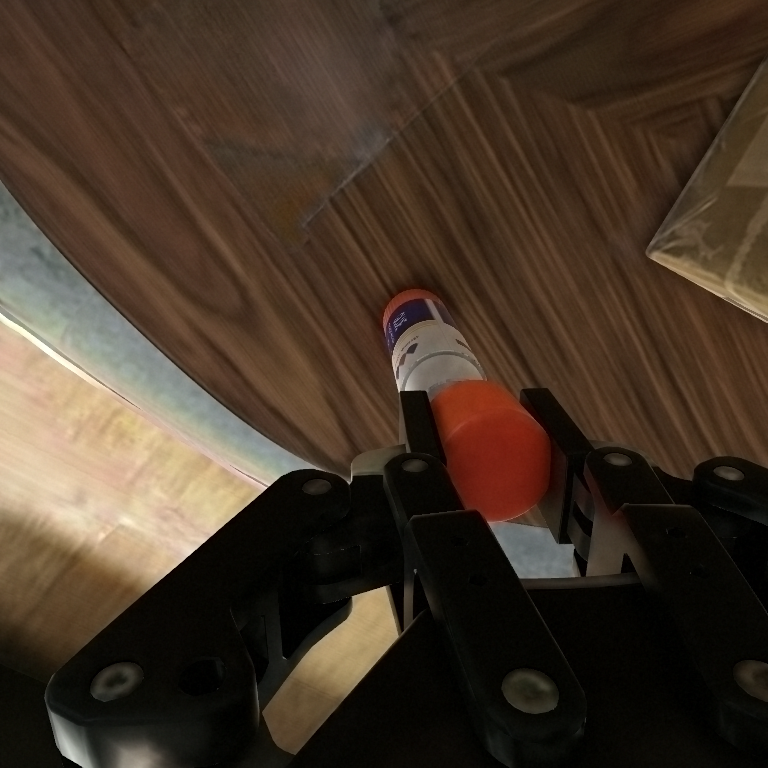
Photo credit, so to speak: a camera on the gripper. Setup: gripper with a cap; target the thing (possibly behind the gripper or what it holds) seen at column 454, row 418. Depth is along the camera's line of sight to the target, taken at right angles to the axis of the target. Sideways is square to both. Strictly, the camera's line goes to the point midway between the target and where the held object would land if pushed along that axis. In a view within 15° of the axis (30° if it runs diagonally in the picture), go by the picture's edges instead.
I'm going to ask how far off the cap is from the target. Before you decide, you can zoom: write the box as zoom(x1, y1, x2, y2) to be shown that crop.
zoom(320, 290, 570, 540)
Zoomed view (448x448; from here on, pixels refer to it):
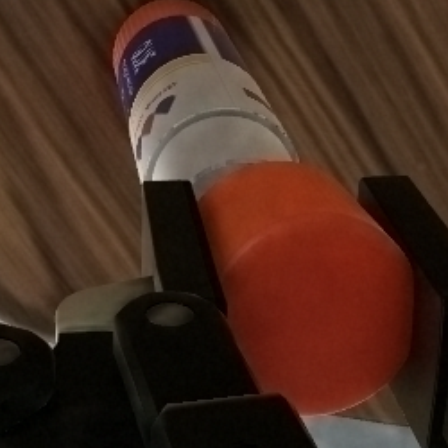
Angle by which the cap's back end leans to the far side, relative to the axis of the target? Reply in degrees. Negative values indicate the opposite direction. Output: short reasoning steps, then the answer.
If it were straight, the cap would be seen about 28° from end-on
It's seen about 22° from end-on
Its back end leans 28 - 22 = 6° to the near side, so its leading end points to the far side
Final answer: -6
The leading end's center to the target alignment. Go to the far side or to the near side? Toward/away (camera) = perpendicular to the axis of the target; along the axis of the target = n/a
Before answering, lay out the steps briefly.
Leading end at (273, 252), target at (241, 230)
Gap along the axis ≈ 14.2 mm
Pushed straight on, it lands at (255, 212)
Its miss has a component of 11.4 px to the near side
Scale that way ≈ 5.91 px/mm
Offset = 11.4 / 5.91 = 1.9 mm
Final answer: far side
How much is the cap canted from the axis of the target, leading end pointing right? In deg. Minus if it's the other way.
-3
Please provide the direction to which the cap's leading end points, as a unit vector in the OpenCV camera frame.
[-0.08, -0.25, 0.96]
